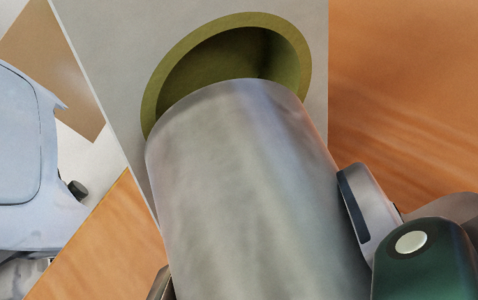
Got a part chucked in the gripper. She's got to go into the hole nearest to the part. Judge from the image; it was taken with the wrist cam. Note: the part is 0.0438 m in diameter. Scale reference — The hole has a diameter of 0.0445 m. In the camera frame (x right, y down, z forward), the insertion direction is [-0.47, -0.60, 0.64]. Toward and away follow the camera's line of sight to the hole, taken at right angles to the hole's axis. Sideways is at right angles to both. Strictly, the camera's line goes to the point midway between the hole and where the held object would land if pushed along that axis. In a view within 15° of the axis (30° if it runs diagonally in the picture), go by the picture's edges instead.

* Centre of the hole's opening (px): x=232, y=99
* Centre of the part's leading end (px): x=228, y=143
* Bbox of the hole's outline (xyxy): [155, 26, 300, 160]
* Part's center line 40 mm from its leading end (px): x=281, y=280
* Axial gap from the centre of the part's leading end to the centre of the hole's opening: 11 mm
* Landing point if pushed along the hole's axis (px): x=211, y=117
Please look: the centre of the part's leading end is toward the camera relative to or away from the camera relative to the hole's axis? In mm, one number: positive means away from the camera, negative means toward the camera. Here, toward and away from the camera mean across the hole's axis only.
1
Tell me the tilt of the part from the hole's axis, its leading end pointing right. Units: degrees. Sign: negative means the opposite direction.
10
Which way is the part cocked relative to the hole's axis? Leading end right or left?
Right
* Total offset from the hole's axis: 8 mm
